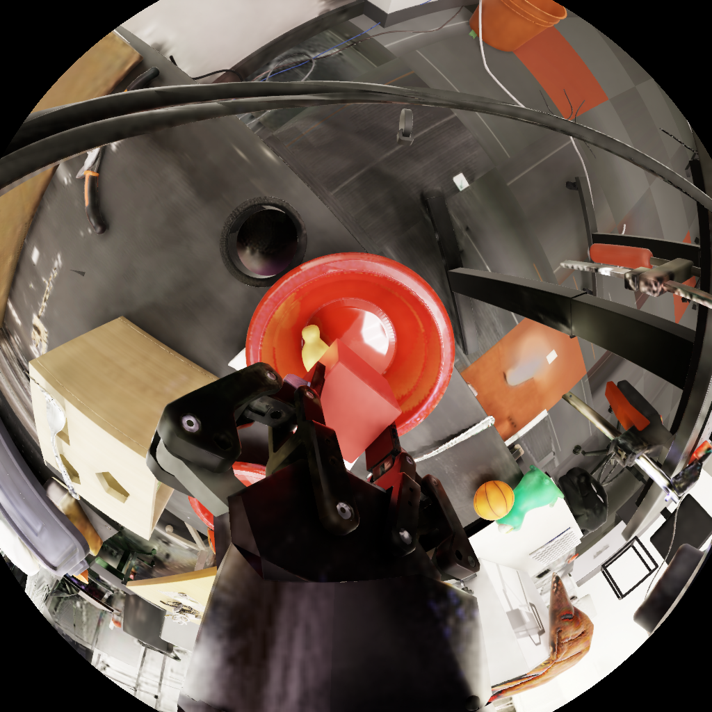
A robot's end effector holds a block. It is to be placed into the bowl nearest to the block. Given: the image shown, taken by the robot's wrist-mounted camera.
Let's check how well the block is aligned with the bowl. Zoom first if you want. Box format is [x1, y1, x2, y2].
[140, 160, 490, 510]
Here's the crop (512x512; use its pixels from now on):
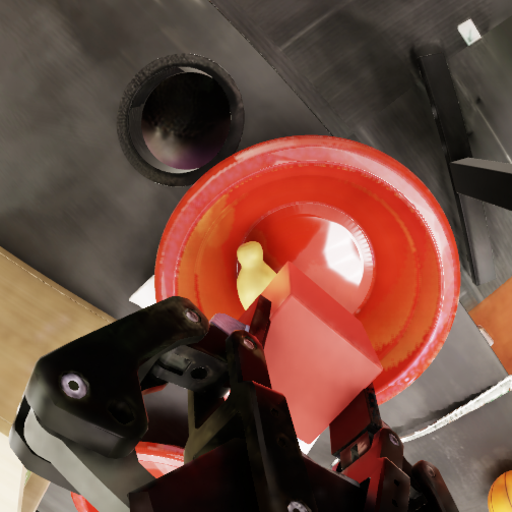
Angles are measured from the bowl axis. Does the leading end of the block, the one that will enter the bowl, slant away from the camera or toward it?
away
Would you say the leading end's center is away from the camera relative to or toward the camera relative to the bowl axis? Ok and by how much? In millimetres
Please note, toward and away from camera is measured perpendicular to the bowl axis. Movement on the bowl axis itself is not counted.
0 mm
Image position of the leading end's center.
(295, 327)
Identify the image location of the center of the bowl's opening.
(309, 303)
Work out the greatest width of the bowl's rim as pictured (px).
262
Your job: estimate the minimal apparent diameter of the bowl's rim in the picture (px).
243
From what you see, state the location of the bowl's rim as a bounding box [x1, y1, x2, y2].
[177, 166, 437, 410]
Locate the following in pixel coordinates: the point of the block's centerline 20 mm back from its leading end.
(296, 346)
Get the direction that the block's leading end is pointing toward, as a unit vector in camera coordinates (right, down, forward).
[-0.07, -0.32, 0.95]
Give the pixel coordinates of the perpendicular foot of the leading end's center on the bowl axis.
(313, 325)
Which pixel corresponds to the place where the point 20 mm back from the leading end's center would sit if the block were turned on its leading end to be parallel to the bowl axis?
(297, 348)
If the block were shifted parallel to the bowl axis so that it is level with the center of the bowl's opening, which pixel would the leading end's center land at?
(294, 305)
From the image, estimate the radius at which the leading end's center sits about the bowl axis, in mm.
9
